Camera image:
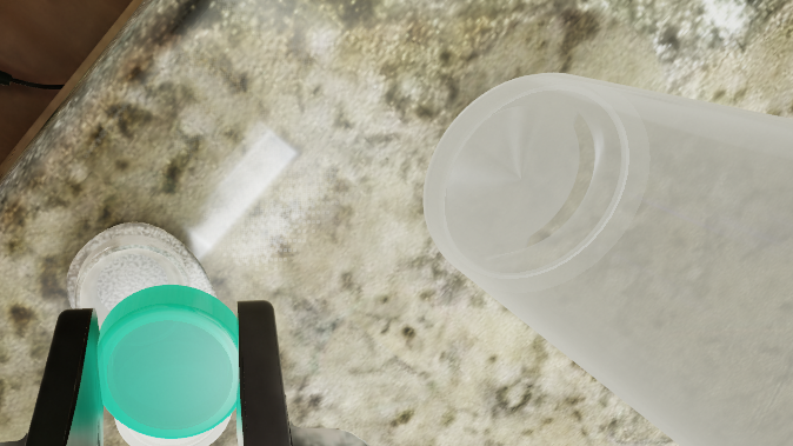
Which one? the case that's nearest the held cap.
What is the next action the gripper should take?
Swing the held cap's rear end 8.6 degrees right and 3.2 degrees away from the camera, pivoting on its leading end. Move the held cap 0.0065 m left and 0.0017 m towards the camera. Then slide it straight on.
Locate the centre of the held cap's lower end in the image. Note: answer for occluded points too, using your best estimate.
[171, 352]
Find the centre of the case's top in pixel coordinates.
[134, 297]
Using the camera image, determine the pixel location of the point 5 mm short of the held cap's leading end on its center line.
[170, 366]
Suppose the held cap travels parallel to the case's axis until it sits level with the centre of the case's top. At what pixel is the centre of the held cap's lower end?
[161, 299]
